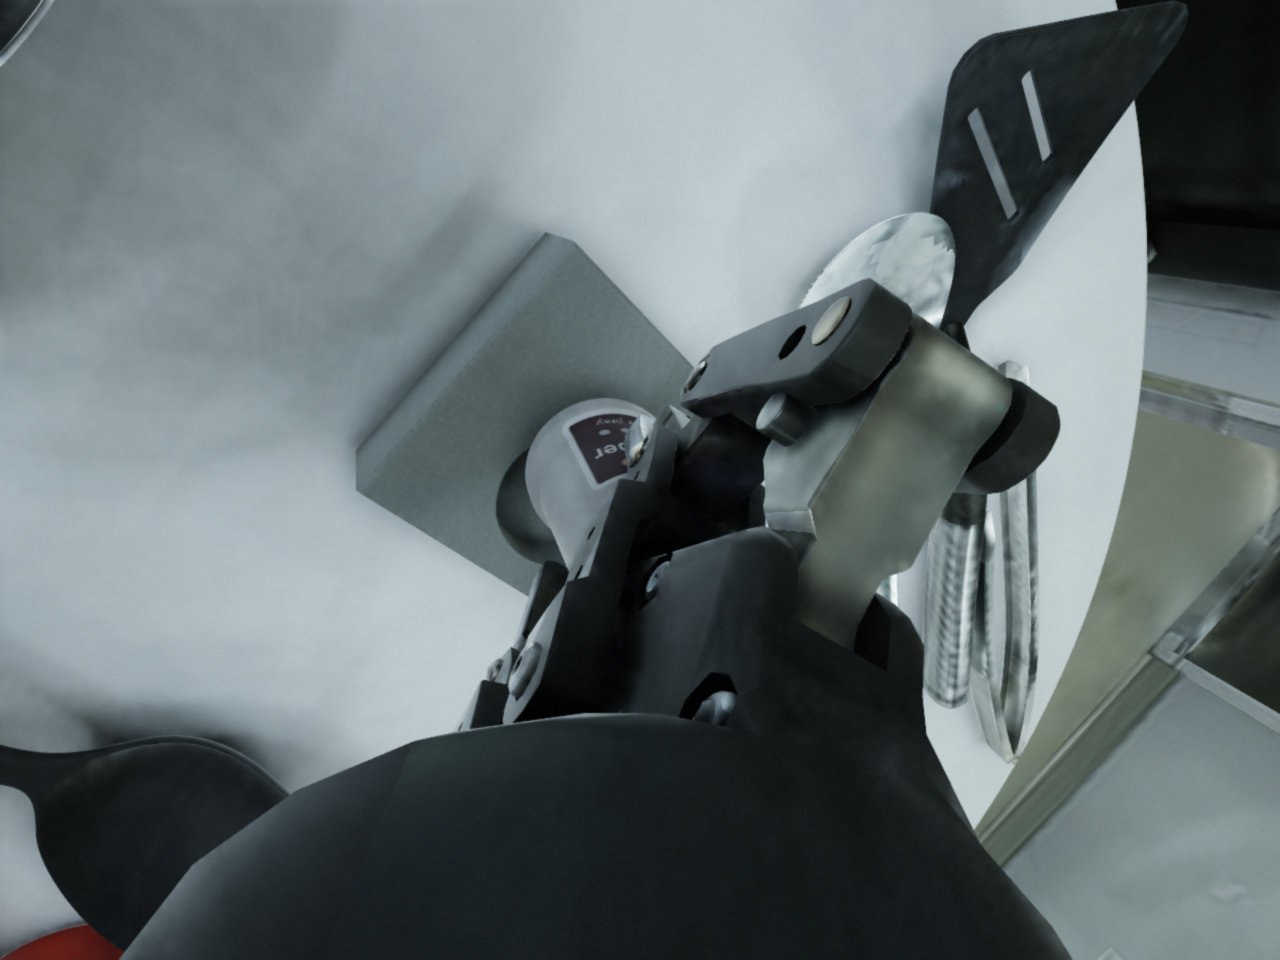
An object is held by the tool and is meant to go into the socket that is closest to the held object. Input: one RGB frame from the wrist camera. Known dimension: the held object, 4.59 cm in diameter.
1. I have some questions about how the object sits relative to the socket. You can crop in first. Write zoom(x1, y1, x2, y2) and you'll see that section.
zoom(350, 180, 790, 620)
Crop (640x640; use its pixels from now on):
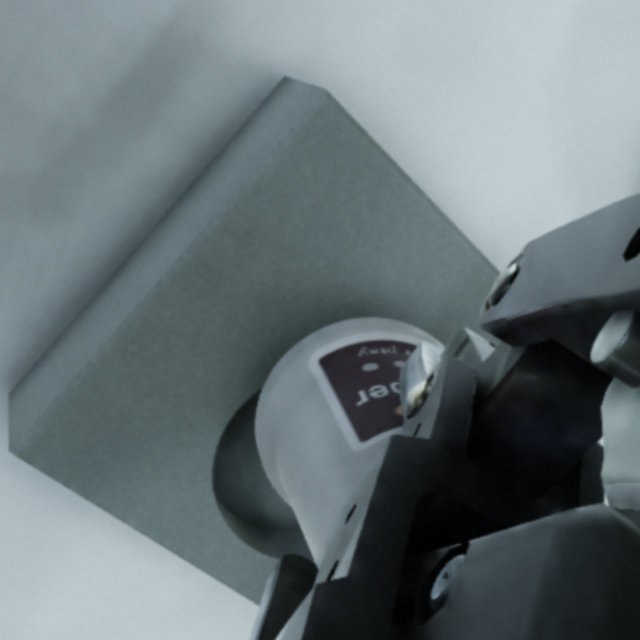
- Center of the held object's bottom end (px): [363, 419]
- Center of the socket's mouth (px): [319, 468]
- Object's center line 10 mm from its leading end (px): [374, 440]
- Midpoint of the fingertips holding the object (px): [394, 485]
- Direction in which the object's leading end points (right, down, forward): [-0.26, -0.44, 0.86]
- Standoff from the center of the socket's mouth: 9.6 mm
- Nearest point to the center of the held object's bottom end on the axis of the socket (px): [331, 487]
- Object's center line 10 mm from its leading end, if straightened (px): [379, 437]
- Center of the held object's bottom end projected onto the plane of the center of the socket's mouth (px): [349, 402]
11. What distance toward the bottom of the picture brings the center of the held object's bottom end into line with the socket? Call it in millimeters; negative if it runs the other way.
14.6
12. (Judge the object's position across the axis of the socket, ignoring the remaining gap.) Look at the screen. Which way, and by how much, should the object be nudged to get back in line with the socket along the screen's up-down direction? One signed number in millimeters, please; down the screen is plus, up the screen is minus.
+14.6 mm
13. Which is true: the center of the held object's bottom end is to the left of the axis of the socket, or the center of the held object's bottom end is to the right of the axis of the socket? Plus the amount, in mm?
7.6 mm right
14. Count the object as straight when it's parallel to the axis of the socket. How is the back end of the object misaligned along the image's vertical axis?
Tilted down
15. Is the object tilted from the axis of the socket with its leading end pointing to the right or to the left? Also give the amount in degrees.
6 deg right
